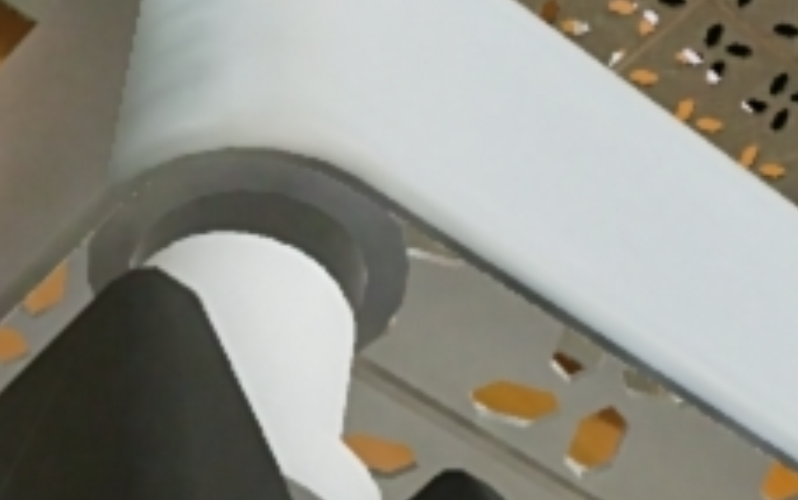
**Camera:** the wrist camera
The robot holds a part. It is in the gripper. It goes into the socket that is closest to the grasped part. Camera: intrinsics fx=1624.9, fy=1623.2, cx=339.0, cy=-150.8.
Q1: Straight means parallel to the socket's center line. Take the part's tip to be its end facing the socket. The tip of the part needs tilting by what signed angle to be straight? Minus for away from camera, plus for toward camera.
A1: -4°
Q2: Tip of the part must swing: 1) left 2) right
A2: 1
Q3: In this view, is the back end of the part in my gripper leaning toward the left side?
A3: Yes
